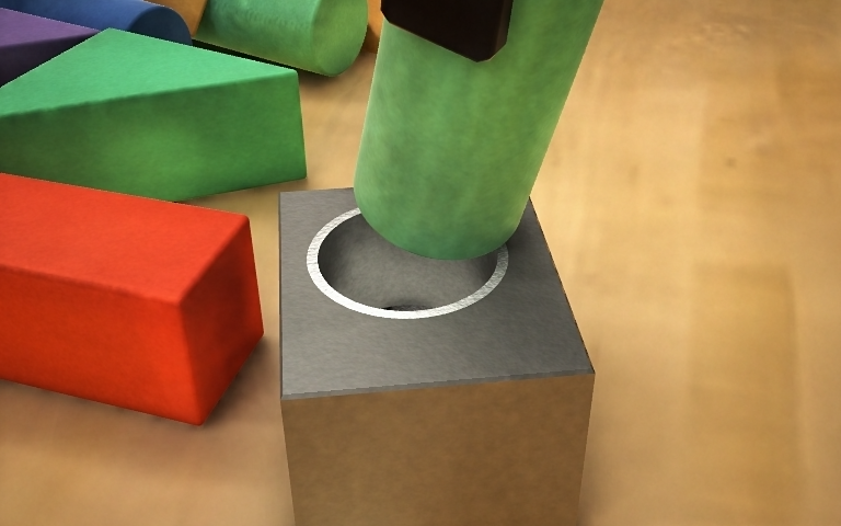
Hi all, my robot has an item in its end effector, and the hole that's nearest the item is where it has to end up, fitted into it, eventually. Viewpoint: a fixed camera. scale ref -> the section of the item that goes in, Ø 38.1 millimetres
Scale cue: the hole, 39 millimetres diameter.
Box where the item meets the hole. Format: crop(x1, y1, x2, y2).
crop(230, 0, 720, 490)
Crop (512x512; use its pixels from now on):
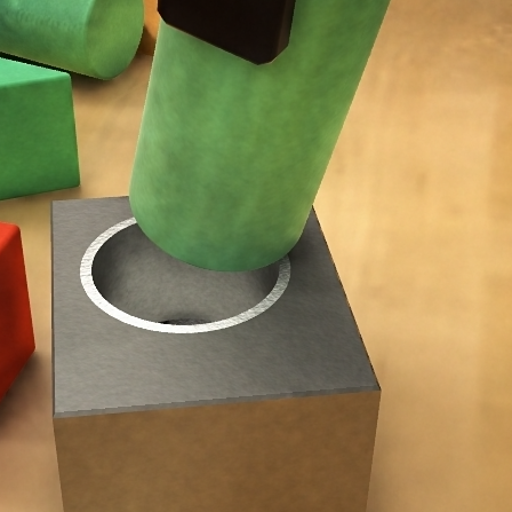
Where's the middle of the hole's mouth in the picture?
[185, 265]
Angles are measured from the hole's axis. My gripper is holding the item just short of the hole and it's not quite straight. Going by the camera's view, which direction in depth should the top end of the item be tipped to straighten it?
Away from the camera
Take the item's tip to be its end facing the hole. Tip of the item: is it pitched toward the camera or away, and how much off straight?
Away, 14°
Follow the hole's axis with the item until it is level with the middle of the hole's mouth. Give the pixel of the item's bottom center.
[216, 231]
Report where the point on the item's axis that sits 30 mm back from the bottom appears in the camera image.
[246, 99]
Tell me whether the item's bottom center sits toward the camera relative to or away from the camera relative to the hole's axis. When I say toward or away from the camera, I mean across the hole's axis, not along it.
away
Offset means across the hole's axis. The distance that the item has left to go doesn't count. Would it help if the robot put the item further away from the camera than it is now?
No
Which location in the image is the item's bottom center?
[216, 204]
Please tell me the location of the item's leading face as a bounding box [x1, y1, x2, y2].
[128, 141, 303, 274]
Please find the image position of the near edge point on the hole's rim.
[184, 325]
